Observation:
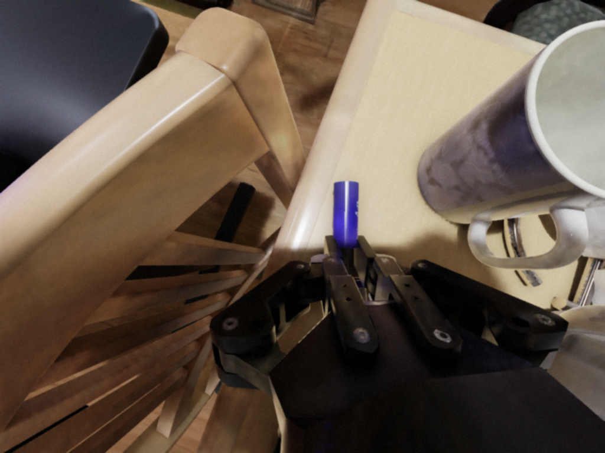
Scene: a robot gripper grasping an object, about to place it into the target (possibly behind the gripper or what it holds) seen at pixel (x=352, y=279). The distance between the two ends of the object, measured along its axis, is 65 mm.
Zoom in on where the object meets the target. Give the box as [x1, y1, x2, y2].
[290, 200, 400, 310]
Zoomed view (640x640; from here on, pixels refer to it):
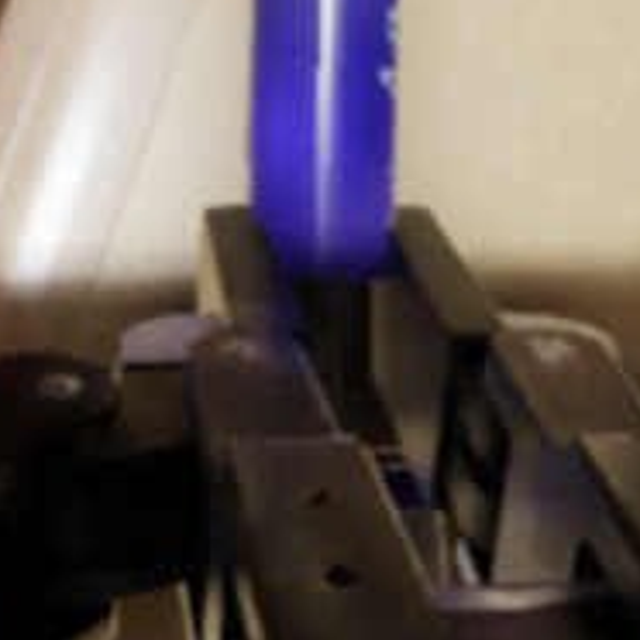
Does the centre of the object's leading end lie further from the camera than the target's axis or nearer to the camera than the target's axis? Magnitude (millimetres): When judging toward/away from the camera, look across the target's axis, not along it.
Unclear from this view: somewhere between 10.0 mm nearer and 3.0 mm further. I'd look again from closer, or from another side.
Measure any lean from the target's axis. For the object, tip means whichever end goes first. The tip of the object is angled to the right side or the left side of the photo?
It is angled to the left side.
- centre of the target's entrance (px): [365, 459]
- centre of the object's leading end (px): [317, 418]
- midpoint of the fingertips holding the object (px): [309, 277]
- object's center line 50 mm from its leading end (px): [325, 21]
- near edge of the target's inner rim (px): [366, 468]
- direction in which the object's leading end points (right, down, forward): [-0.02, 1.00, 0.00]
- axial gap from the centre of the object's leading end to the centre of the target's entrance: 5.5 mm
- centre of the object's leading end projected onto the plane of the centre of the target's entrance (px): [320, 462]
